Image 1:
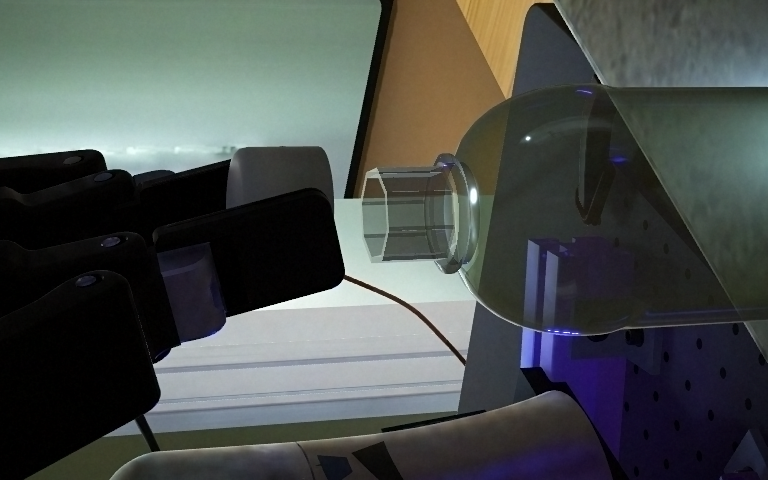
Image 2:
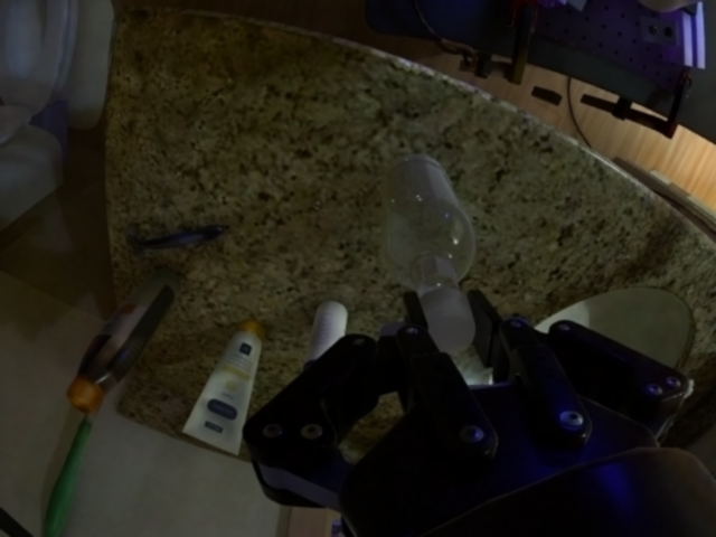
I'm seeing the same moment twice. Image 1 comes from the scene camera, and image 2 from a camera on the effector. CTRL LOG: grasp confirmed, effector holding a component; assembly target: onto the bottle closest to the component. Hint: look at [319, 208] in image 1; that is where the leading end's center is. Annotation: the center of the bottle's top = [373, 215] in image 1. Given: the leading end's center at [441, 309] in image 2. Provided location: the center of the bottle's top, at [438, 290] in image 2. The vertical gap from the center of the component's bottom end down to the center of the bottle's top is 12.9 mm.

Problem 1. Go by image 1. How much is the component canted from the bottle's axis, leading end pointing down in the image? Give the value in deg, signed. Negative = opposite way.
2
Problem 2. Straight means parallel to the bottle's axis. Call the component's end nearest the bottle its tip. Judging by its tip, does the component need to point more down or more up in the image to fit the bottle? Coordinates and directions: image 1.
up
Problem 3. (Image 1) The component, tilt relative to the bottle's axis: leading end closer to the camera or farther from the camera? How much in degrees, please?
1° closer
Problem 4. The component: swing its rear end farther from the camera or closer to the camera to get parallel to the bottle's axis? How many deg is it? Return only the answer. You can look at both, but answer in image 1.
1° closer
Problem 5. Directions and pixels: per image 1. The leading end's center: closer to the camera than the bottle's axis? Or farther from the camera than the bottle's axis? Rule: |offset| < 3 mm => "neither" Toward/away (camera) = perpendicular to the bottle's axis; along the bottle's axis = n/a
neither
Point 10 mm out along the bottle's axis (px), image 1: [331, 217]
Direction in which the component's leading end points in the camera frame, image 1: [0.96, -0.01, 0.28]
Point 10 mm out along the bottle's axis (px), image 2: [440, 302]
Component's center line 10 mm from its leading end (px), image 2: [444, 324]
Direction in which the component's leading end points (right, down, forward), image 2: [0.03, -0.57, 0.82]
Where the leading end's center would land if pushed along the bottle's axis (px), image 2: [438, 293]
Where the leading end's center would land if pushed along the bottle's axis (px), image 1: [374, 207]
